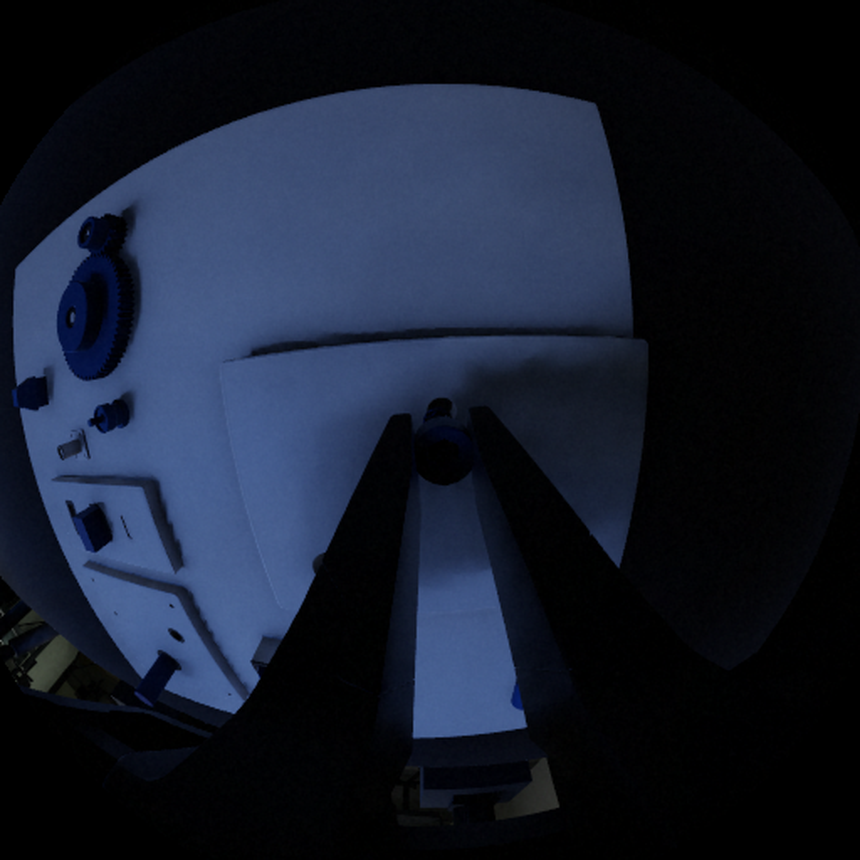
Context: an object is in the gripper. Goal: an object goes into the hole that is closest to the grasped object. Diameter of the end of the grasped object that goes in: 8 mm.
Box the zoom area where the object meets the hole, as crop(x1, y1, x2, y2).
crop(350, 320, 520, 490)
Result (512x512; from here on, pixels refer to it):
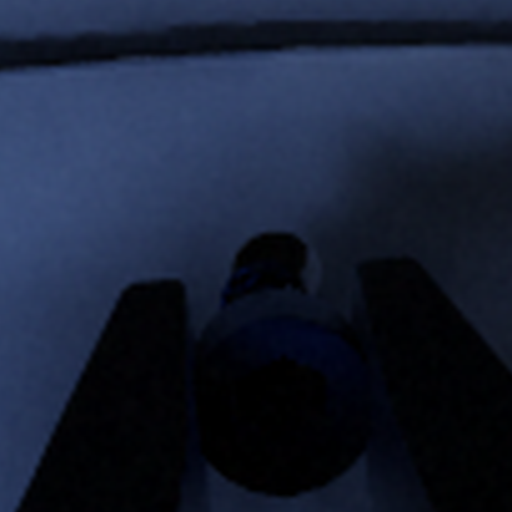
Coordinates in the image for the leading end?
[264, 301]
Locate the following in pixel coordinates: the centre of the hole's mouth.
[276, 275]
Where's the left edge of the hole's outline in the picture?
[232, 275]
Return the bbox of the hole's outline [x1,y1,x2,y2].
[232, 232, 319, 318]
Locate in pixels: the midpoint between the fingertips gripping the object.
[256, 316]
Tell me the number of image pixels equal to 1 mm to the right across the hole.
9.7
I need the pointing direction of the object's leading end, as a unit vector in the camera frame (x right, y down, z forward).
[-0.02, -0.28, 0.96]
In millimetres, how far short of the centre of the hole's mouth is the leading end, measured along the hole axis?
Unclear when looking along the axis: about 2 to 14 mm. A look from the side would settle it.
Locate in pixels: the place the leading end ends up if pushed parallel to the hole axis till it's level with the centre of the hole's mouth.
[259, 278]
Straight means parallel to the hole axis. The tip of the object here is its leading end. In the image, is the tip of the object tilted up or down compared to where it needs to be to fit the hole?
up
